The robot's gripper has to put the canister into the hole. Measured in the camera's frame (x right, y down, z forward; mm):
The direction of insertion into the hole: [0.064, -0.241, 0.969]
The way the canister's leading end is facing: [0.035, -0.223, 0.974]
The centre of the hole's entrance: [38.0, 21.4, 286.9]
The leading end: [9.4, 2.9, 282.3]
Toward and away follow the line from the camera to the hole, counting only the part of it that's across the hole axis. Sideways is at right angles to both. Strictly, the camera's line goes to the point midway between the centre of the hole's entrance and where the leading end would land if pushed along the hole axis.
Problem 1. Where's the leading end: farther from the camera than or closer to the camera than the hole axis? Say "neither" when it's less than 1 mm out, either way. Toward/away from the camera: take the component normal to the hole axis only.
Closer

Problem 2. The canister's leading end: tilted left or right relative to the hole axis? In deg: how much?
2 degrees left

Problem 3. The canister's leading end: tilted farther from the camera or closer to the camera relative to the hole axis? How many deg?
1 degree farther

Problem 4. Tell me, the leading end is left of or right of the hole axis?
Left
